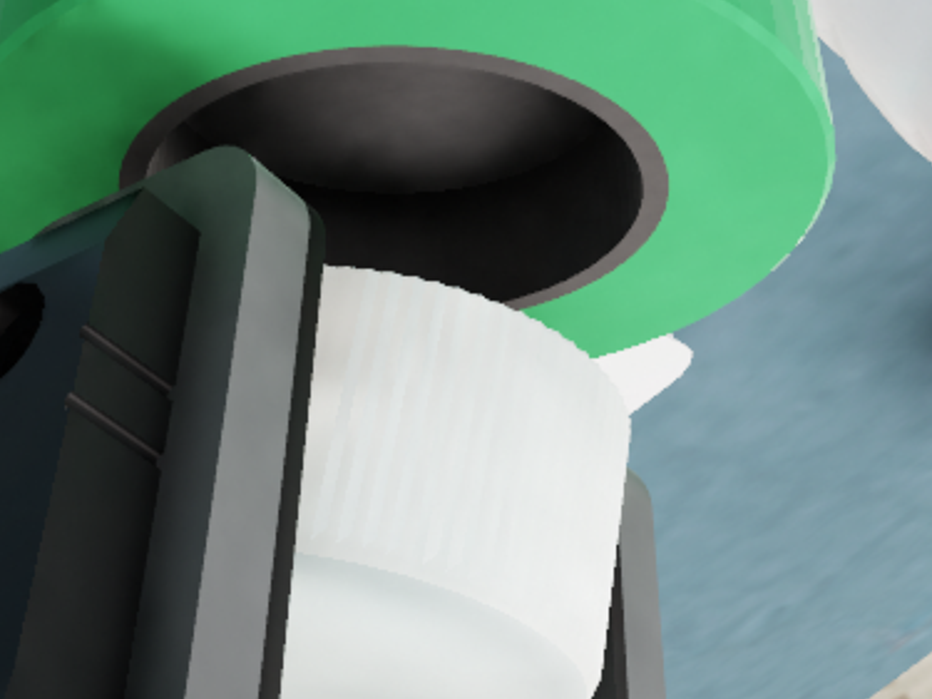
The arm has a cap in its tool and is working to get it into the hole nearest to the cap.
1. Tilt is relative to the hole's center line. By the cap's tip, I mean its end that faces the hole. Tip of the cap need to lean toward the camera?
Yes
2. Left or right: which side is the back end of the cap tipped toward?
Left
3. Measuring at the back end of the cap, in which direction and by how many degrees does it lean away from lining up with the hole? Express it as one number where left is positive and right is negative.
+10°
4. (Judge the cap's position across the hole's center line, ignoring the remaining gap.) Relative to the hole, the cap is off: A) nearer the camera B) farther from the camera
B
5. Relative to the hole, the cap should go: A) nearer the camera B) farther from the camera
A
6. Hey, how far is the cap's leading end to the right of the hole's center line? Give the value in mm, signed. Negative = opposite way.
-0.5
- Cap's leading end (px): [386, 391]
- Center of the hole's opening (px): [394, 202]
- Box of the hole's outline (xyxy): [144, 63, 643, 314]
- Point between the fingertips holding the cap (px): [340, 438]
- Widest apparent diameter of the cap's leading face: 489 px
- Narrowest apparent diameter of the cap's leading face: 219 px
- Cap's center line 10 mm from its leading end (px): [357, 535]
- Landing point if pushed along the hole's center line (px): [387, 226]
